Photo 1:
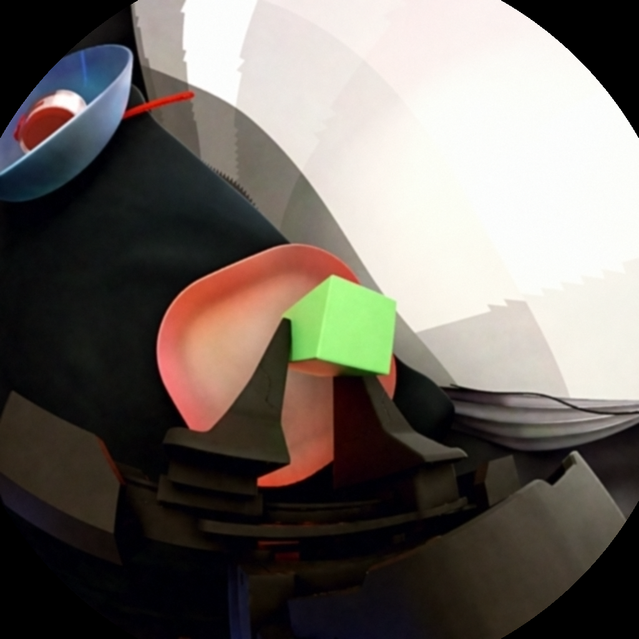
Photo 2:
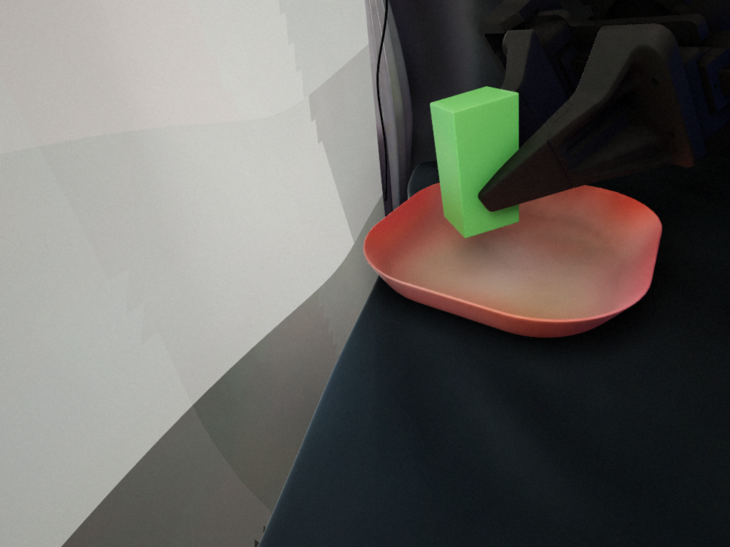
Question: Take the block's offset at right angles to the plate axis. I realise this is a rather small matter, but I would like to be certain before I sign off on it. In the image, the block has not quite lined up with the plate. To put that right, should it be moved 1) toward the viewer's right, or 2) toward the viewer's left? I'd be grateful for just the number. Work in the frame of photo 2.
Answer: 1
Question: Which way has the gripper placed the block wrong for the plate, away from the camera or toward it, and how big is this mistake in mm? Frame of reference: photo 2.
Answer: Toward the camera, 4.6 mm.
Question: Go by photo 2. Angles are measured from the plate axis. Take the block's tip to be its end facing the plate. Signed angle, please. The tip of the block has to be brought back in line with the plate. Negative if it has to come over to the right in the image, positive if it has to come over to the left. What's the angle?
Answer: 5°
